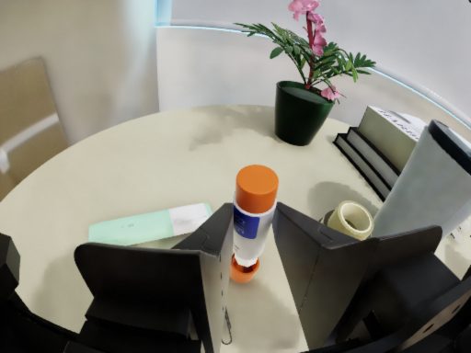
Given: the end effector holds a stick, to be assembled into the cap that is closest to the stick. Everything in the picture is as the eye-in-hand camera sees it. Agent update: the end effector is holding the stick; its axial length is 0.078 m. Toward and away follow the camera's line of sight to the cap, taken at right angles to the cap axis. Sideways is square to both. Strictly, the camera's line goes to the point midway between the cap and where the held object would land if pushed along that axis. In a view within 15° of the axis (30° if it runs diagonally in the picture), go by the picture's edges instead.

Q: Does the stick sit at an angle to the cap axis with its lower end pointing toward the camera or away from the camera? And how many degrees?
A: Away, 4°
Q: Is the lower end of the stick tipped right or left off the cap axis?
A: Right
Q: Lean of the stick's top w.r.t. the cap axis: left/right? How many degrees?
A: Left, 5°
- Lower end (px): (246, 256)
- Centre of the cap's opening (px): (245, 261)
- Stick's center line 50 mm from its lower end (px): (252, 216)
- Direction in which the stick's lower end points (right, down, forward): [-0.02, 0.71, 0.70]
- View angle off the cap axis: 26°
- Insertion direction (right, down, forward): [-0.13, 0.73, 0.67]
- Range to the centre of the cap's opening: 15.8 cm
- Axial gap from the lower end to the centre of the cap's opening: 0.6 cm
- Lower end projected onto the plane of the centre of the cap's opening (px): (245, 259)
